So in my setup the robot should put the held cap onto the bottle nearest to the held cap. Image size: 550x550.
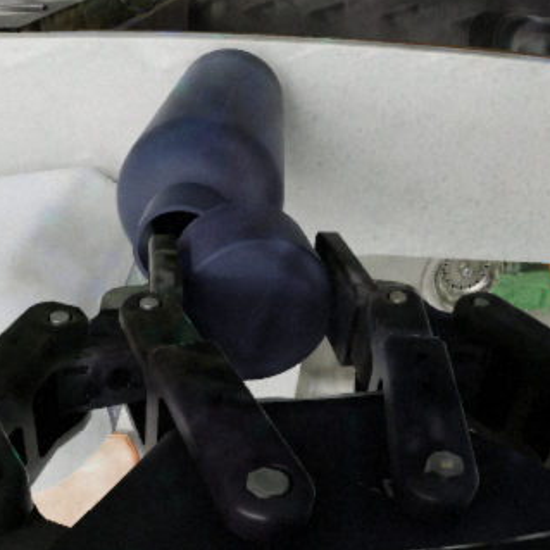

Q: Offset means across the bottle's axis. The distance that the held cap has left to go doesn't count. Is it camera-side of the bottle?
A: Yes.
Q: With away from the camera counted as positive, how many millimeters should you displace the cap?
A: 19 mm
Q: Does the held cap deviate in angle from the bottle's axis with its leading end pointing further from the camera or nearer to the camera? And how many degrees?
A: 7 deg further
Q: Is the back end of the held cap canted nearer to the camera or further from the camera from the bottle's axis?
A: Nearer
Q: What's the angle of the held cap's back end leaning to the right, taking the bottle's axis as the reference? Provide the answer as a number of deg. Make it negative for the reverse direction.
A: 12
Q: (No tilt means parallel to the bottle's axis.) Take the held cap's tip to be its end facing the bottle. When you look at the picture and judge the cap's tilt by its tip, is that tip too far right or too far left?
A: The tip is too far left.
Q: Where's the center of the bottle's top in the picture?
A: (181, 252)
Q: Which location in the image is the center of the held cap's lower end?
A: (240, 268)
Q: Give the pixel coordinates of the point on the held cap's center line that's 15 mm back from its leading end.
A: (248, 292)
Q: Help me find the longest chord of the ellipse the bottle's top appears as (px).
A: 102
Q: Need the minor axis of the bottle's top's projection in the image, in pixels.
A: 88
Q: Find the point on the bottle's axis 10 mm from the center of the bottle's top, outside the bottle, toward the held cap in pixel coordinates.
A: (177, 265)
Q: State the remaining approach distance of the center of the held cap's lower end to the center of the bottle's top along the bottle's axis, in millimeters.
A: 33 mm
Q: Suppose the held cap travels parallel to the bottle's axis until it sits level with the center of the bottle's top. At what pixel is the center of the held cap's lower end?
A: (247, 219)
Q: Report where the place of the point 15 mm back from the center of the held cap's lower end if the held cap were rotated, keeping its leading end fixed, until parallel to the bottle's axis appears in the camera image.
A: (235, 295)
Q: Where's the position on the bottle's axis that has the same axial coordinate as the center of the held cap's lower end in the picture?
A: (164, 303)
